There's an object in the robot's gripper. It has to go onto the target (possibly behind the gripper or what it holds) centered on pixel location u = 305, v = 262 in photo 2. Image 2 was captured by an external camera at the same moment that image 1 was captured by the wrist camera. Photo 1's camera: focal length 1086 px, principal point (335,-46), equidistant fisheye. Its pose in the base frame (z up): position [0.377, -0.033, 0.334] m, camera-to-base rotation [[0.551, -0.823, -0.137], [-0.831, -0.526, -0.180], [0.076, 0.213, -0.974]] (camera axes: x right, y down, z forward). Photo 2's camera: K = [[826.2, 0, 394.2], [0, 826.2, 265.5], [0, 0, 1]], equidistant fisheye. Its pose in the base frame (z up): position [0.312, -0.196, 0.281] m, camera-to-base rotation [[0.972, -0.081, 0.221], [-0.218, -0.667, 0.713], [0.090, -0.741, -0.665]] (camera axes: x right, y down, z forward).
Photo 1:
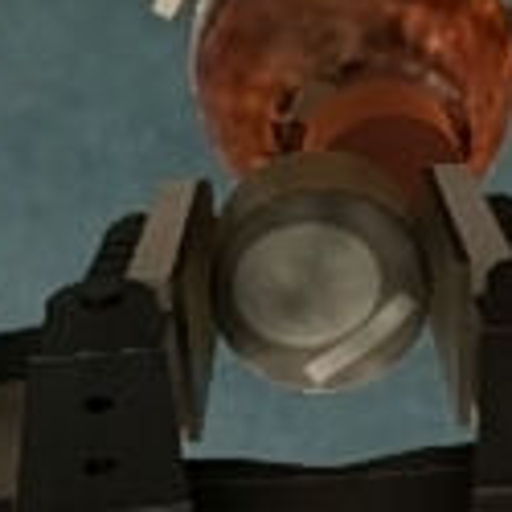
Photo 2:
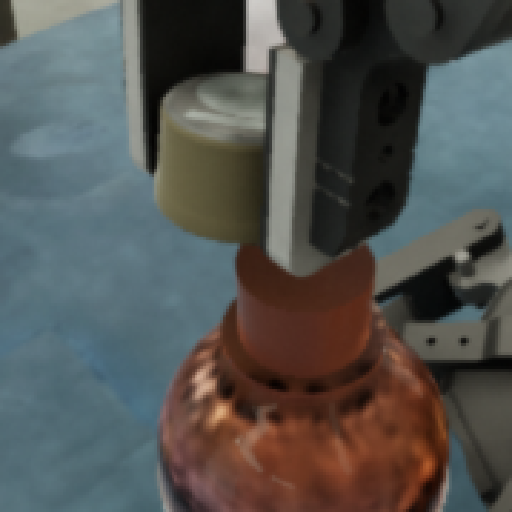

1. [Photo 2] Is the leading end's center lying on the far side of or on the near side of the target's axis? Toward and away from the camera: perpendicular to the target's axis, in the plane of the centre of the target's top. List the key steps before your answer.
Photo 2: leading end at (243,196), target at (305,262)
Photo 1: leading end at (318,250), target at (389,190)
Let g be the gap along the axis, d the offset away from photo 2's camera, and s the offset to the right in photo 2
s ≈ -10.9 mm
In photo 2 it looks 11.3 mm out along the axis: 0.74 g + 0.67 d + 0.03 s = 11.3
In photo 1 it looks 5.6 mm out along the axis: 0.43 g - 0.74 d - 0.51 s = 5.6
Solving: g = 10.3 mm, d = 5.9 mm
Answer: far side

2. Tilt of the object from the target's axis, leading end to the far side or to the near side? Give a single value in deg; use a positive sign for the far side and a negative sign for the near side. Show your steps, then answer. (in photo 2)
If it were straight, the object would be seen about 53° from end-on
It's seen about 59° from end-on
Its tail end leans 59 - 53 = 6° to the far side, so its leading end points to the near side
Answer: -6

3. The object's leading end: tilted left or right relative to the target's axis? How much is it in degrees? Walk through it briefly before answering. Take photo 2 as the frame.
Leading end at (243,196)
10 mm back along its center line: (247,145)
If it were straight, that would be at (241,148)
The difference has a component of 5.1 px right
At about 5.93 px/mm, that's 5.1 / 5.93 = 0.9 mm
Its tail end leans asin(0.9 / 10) = 5° that way, so its leading end points left
Answer: left, 5°

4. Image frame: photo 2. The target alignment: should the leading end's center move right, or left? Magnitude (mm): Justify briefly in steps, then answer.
Leading end at (243,196), target at (305,262)
Gap along the axis ≈ 10.2 mm
Pushed straight on, it lands at (244,240)
Its miss has a component of 60.3 px left
Scale that way ≈ 5.54 px/mm
Offset = 60.3 / 5.54 = 10.9 mm
Answer: right, 10.9 mm
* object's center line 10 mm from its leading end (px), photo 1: (320,275)
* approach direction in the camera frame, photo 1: [-0.08, -0.21, 0.97]
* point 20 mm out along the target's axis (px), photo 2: (307,170)
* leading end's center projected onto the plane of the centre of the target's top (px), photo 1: (314,219)
